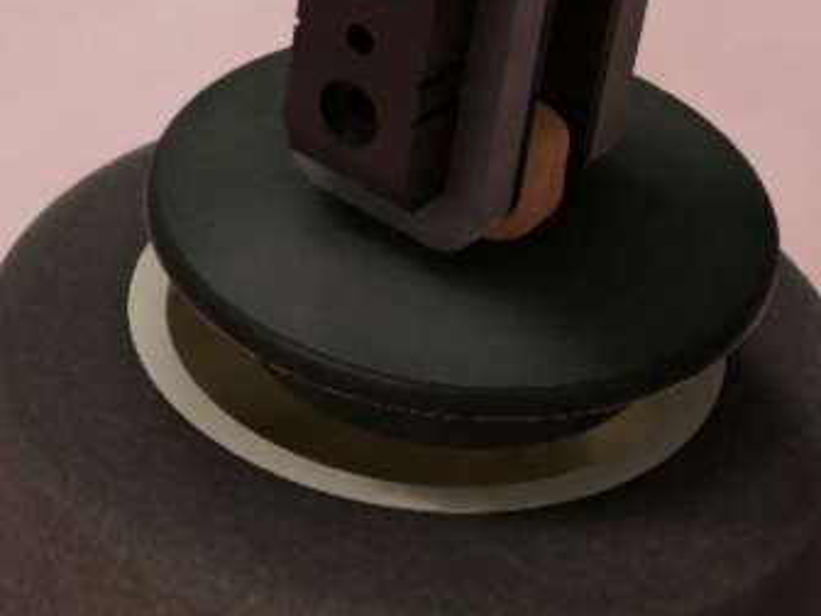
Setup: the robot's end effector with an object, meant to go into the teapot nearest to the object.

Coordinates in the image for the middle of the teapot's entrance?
(428, 321)

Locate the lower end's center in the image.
(450, 315)

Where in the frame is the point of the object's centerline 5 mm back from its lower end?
(455, 273)

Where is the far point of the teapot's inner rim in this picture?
(447, 172)

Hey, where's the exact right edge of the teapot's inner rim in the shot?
(690, 355)

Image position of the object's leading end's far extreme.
(465, 190)

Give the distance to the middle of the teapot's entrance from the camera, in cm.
50.0 cm

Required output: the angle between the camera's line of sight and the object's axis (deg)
53.8°

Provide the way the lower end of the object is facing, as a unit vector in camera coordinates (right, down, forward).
[-0.10, 0.80, 0.59]

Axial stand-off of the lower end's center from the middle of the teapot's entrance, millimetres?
3.6 mm

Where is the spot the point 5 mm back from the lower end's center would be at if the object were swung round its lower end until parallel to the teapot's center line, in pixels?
(455, 273)

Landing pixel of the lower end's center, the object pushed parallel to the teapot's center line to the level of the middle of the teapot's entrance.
(446, 345)

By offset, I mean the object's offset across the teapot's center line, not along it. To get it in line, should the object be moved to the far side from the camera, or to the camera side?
To the far side from the camera, 3.5 mm.

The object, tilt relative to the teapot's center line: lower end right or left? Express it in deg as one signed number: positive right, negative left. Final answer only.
0.0
